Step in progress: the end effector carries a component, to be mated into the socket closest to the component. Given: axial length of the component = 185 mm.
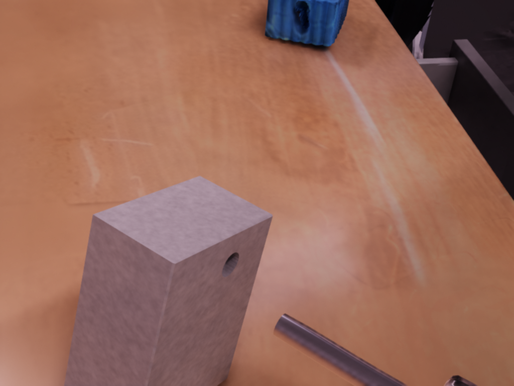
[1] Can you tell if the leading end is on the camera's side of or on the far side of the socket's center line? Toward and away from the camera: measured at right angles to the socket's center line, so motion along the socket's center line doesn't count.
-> Camera's side

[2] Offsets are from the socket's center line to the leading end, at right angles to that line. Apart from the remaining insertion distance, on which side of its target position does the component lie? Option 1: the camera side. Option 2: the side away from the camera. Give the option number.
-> 1

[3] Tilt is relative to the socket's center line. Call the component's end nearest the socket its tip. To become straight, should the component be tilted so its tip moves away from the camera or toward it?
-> It should be tilted so its tip moves away from the camera.

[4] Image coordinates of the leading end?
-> [279, 324]

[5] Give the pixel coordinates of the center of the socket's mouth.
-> [230, 264]

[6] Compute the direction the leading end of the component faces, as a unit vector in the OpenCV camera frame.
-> [-0.84, -0.43, 0.34]

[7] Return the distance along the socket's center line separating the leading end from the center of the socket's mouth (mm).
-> 27

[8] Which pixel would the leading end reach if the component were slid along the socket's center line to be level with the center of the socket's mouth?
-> [213, 284]

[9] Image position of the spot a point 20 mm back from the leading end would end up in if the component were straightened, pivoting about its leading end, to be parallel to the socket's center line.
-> [333, 356]
